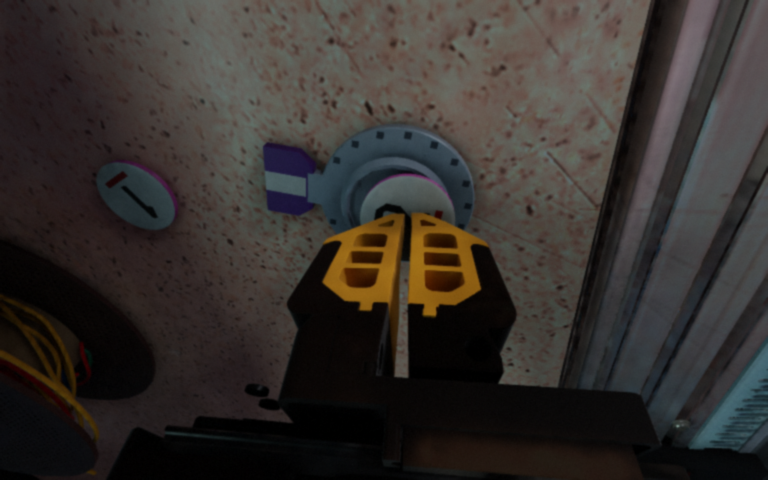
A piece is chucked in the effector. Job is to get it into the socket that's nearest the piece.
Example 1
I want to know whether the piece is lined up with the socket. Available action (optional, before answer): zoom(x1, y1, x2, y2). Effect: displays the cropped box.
zoom(310, 100, 520, 310)
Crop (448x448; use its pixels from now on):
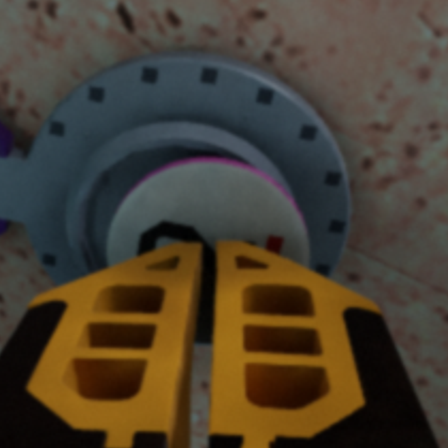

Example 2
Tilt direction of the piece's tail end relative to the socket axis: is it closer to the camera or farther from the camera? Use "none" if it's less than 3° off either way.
Closer

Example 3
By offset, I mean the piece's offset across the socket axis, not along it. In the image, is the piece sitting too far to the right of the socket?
Yes

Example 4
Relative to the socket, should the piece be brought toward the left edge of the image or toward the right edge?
It should be brought toward the left edge.

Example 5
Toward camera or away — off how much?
2.8 mm toward the camera.

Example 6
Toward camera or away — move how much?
2.8 mm away from the camera.
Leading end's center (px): (207, 251)
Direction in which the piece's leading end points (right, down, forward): [0.11, -0.50, 0.86]

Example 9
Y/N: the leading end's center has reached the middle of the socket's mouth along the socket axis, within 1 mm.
No
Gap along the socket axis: 6.8 mm
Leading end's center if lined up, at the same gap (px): (175, 258)
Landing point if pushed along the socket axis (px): (209, 233)
